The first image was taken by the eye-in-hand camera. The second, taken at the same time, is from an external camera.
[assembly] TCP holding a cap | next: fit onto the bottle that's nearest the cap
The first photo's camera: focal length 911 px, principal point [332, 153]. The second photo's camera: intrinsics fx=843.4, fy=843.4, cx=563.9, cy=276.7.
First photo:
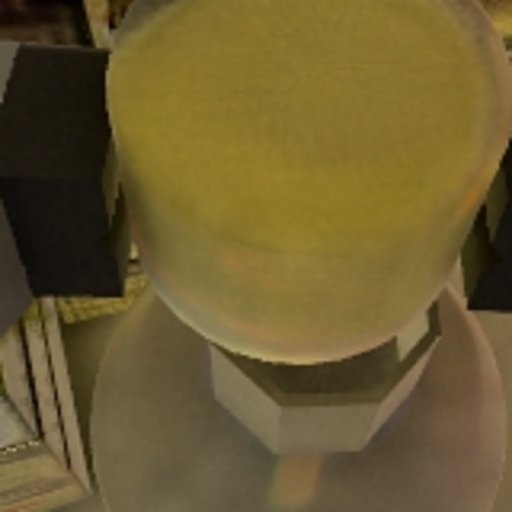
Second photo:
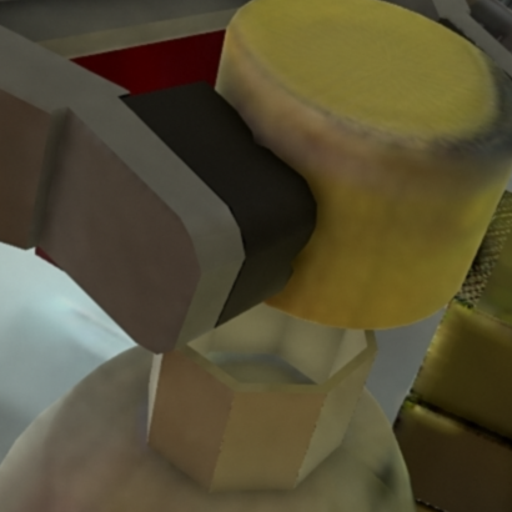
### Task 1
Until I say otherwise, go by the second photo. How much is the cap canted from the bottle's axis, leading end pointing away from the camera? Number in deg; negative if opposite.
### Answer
0.4
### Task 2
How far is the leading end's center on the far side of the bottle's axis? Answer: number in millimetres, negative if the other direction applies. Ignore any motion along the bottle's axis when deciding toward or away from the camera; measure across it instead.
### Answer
2
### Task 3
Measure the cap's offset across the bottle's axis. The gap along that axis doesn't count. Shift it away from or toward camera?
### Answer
Toward
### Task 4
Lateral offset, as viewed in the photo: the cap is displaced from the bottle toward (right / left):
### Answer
Right
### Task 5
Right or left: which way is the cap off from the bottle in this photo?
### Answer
It's off to the right.
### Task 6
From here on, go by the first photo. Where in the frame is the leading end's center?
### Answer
[298, 210]
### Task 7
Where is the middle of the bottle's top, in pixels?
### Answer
[323, 293]
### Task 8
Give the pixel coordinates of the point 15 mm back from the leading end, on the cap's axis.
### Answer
[306, 131]
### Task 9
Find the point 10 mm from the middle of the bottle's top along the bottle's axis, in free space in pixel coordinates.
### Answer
[330, 257]
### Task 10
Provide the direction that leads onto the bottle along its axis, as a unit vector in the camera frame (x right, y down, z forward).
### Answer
[-0.08, 0.52, 0.85]
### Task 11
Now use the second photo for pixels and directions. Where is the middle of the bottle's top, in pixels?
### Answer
[274, 314]
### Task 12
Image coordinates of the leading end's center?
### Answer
[336, 235]
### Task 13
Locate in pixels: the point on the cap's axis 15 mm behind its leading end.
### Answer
[367, 139]
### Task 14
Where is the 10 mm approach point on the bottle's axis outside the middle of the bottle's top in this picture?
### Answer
[289, 259]
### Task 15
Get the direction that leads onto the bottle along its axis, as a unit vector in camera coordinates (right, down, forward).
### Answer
[-0.39, 0.72, 0.58]
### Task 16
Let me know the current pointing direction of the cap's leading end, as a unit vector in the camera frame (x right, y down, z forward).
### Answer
[-0.40, 0.71, 0.58]
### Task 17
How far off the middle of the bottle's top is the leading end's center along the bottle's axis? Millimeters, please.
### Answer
15 mm
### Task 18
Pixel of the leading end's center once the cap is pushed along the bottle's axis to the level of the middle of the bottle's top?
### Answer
[311, 315]
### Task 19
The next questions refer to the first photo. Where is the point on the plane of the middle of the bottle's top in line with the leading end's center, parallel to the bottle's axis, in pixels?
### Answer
[291, 268]
